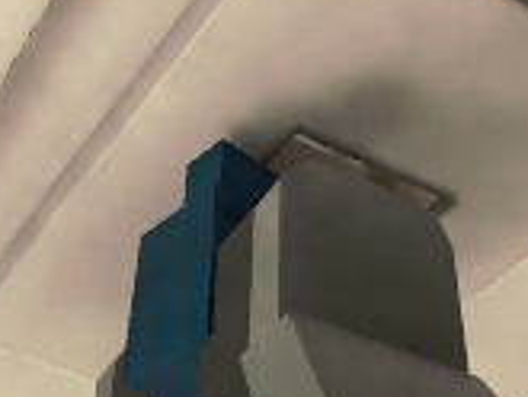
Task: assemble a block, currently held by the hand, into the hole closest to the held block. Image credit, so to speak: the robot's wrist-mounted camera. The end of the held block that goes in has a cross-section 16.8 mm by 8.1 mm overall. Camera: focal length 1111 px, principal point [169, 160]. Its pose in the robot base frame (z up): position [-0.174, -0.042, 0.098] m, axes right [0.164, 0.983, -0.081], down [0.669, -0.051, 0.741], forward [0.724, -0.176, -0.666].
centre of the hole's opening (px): [343, 196]
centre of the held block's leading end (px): [256, 192]
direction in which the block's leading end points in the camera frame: [0.09, -0.74, 0.67]
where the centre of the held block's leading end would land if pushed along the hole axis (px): [257, 167]

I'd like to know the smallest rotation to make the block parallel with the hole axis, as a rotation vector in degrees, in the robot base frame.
[0, 0, 0]

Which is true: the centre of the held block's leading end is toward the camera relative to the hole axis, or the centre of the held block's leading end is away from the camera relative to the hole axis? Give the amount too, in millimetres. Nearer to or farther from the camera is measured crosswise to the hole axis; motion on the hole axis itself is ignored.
4.8 mm toward

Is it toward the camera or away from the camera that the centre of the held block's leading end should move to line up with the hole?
away

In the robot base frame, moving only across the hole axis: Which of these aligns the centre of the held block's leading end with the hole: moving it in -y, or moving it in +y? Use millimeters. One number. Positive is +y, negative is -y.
9.2

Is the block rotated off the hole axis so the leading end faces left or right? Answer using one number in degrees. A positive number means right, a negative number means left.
0

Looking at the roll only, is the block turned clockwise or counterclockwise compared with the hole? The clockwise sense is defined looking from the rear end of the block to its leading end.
clockwise

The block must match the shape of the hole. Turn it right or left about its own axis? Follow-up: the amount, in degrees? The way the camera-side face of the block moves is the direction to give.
11° left

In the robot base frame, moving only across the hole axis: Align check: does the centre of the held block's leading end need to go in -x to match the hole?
no

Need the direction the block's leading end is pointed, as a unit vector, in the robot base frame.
[0.00, 0.01, -1.00]
